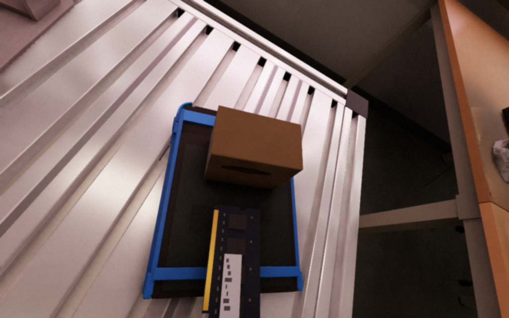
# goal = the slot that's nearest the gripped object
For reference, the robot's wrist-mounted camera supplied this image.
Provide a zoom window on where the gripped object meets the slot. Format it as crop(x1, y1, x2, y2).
crop(100, 68, 350, 318)
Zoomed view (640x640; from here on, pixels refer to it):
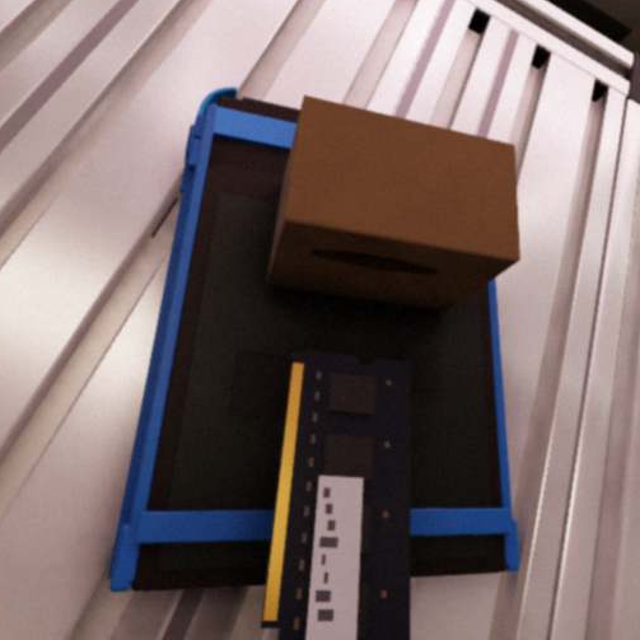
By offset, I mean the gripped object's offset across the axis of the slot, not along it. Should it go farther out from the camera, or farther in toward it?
Farther in toward the camera, 1.7 mm.
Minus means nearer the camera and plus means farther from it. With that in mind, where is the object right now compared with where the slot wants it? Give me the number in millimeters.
+1.7 mm
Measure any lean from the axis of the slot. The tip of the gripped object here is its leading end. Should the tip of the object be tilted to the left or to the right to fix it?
The tip should be tilted to the right.
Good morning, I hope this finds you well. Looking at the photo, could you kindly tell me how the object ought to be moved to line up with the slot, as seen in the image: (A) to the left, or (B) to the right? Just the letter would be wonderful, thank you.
B
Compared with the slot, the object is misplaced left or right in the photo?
Left
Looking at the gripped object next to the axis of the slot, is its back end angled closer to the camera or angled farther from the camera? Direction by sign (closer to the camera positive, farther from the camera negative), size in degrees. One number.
6.2
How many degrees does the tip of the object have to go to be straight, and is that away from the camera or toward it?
6.2°, toward the camera
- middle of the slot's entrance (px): (376, 262)
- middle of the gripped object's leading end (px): (353, 356)
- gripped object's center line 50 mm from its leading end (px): (339, 595)
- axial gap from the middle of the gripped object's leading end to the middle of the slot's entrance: 25.2 mm
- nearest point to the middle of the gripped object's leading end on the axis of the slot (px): (369, 355)
